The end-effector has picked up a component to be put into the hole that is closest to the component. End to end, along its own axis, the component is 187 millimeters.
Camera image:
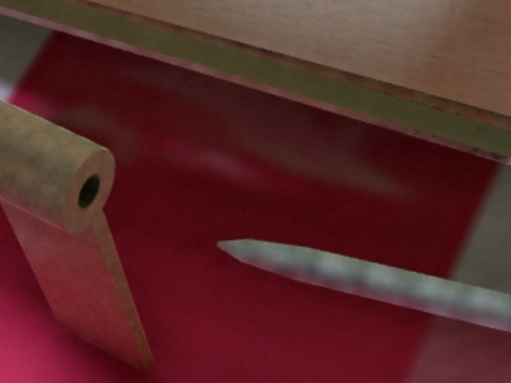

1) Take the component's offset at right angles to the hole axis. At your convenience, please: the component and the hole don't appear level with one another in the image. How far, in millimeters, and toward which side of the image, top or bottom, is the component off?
Toward the top, 1 mm
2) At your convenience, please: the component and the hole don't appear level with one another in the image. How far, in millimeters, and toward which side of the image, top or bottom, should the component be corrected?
Toward the bottom, 1 mm
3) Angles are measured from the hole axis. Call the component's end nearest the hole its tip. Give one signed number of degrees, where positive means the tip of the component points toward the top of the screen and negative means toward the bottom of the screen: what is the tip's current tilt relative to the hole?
-11
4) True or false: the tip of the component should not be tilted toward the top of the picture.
False
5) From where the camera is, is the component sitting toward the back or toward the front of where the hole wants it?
front
